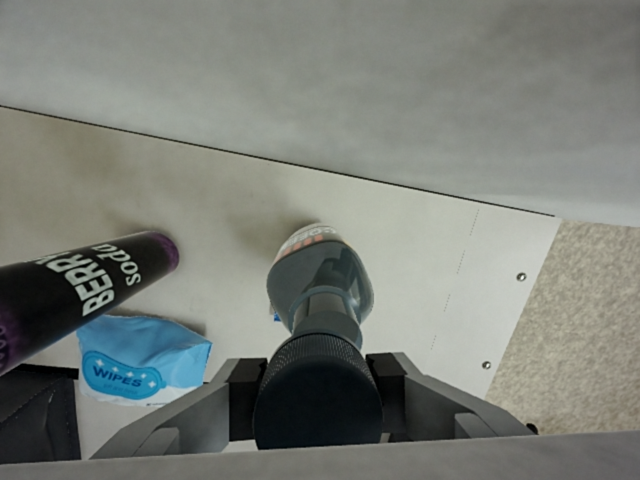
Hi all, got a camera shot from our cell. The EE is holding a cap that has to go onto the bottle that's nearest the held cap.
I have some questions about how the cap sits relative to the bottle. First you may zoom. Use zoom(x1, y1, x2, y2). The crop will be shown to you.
zoom(210, 260, 430, 480)
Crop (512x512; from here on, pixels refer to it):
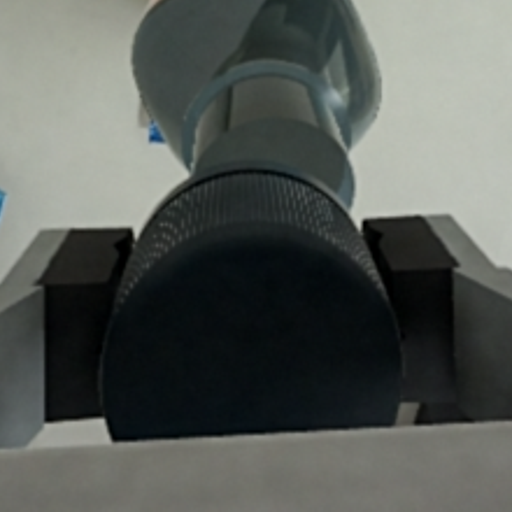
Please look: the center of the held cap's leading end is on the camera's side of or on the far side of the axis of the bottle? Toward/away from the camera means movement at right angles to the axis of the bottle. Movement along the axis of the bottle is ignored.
far side
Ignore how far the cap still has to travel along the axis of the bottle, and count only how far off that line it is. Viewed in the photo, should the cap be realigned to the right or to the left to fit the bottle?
Right
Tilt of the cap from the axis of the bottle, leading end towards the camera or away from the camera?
away
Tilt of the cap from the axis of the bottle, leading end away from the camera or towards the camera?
away
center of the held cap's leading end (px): [249, 281]
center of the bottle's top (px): [273, 192]
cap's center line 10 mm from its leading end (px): [251, 328]
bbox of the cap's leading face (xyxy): [126, 159, 369, 403]
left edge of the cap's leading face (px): [127, 294]
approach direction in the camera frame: [-0.05, -0.22, 0.97]
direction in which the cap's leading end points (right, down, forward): [-0.04, 0.01, 1.00]
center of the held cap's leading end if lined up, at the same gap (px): [282, 268]
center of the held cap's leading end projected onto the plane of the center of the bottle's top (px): [246, 203]
